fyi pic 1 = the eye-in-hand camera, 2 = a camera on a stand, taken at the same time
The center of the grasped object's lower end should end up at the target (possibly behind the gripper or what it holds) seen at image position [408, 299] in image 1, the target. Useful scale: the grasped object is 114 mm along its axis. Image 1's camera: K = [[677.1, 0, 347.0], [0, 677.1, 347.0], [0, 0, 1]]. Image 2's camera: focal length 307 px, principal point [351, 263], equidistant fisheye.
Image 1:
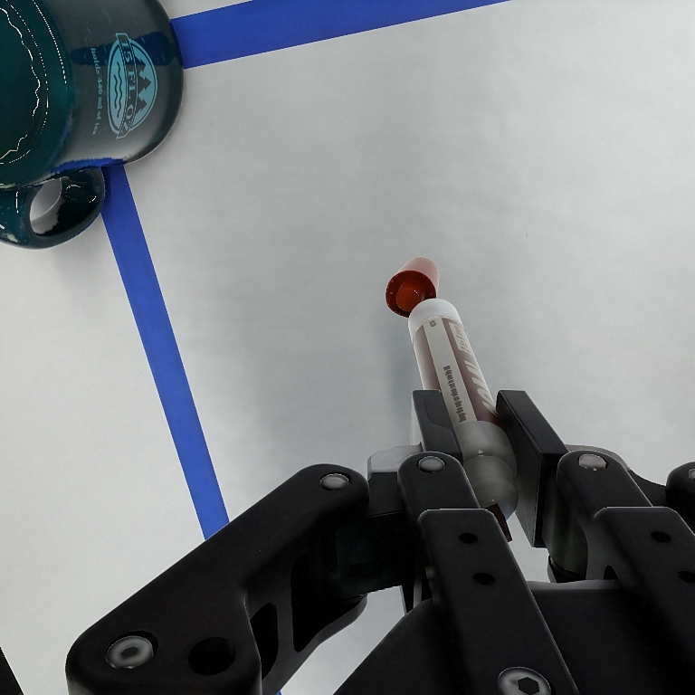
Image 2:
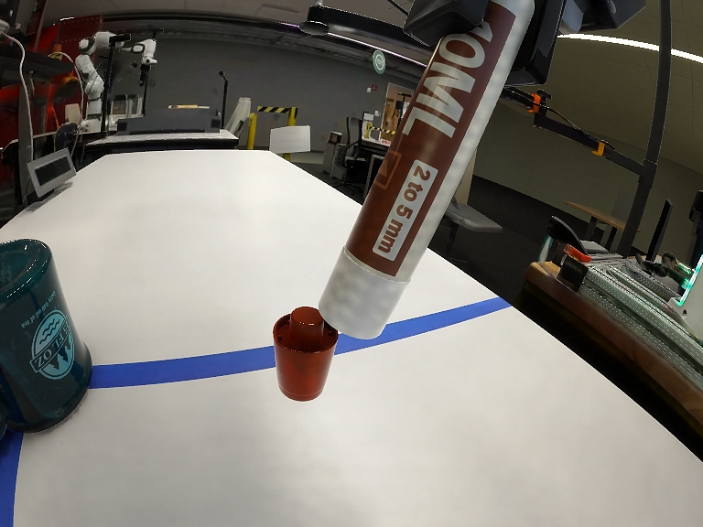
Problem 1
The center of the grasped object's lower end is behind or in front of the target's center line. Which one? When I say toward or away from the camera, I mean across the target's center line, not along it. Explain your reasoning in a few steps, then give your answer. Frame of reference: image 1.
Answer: Image 1: leading end at [433, 321], target at [408, 299]
Image 2: leading end at [350, 316], target at [307, 315]
Let g be the gap along the axis, d the offset away from image 1's camera, and s the offset to the right in image 1
s ≈ 11.1 mm
In image 1 it looks 3.0 mm out along the axis: 0.38 g + 0.92 d - 0.06 s = 3.0
In image 2 it looks 0.7 mm out along the axis: 0.81 g - 0.59 d - 0.05 s = 0.7
Solving: g = 3.4 mm, d = 2.6 mm
So: behind
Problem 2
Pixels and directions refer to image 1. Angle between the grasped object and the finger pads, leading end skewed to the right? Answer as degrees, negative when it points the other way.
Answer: 0
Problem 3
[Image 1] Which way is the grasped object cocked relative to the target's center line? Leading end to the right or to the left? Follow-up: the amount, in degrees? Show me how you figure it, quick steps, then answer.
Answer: Leading end at [433, 321]
50 mm back along its center line: [455, 390]
If it were straight, that would be at [409, 386]
The difference has a component of 42.9 px to the right
At about 3.56 px/mm, that's 42.9 / 3.56 = 12.1 mm
Its back end leans asin(12.1 / 50) = 14° that way, so its leading end points to the left
So: left, 14°
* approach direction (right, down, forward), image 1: [0.25, -0.40, 0.88]
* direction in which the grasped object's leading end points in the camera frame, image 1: [-0.01, -0.42, 0.91]
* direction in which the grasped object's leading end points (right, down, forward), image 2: [-0.40, 0.85, 0.34]
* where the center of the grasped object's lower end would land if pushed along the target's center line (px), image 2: [348, 327]
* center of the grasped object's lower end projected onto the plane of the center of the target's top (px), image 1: [434, 318]
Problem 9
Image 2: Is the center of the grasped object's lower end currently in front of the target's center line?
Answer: yes
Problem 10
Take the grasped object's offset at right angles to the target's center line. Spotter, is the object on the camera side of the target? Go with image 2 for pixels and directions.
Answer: Yes
